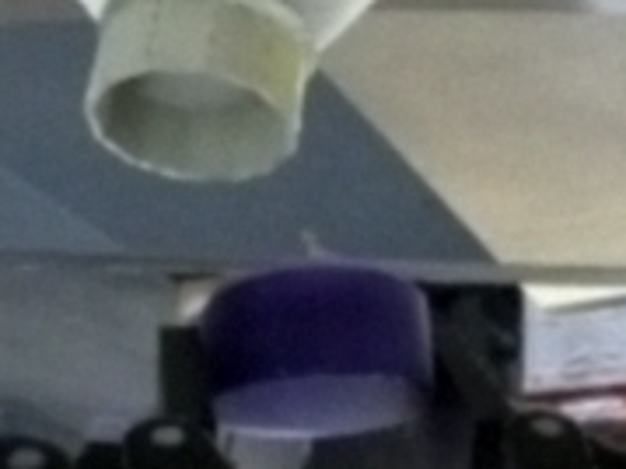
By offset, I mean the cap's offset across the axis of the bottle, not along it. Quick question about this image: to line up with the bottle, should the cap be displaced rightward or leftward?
It should be displaced leftward.

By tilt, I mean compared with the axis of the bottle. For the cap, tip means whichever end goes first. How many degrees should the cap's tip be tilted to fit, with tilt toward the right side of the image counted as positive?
9°

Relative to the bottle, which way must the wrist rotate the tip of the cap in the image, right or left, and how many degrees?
Right, 9 degrees

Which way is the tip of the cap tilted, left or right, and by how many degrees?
Left, 9 degrees

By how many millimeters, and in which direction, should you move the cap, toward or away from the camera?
19.9 mm toward the camera

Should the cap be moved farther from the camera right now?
No
